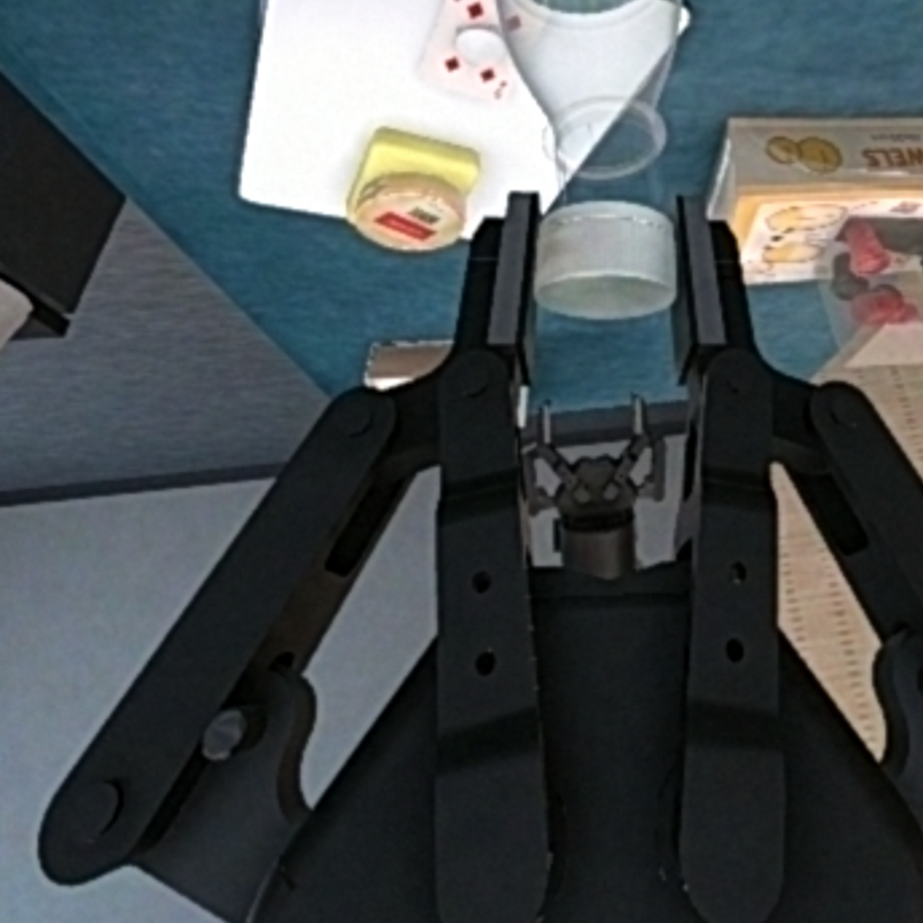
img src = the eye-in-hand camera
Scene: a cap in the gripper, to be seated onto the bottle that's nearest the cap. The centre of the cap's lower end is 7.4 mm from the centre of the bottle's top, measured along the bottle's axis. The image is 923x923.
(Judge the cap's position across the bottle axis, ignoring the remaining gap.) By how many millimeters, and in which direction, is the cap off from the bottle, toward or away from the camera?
2.1 mm away from the camera
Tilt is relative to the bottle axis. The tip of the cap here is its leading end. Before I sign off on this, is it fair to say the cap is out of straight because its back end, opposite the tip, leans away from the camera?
Yes
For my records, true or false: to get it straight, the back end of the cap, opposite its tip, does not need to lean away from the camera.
True
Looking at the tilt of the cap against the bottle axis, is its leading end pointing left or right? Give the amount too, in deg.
6.0° right
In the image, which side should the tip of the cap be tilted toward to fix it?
Left
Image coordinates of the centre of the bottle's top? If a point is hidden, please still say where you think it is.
(610, 197)
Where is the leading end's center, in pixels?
(606, 230)
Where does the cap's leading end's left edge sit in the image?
(540, 230)
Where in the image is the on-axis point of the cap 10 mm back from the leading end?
(606, 271)
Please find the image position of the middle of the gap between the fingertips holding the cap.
(606, 237)
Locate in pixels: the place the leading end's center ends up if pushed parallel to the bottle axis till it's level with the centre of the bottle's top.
(603, 203)
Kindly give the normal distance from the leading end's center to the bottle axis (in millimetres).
2.7
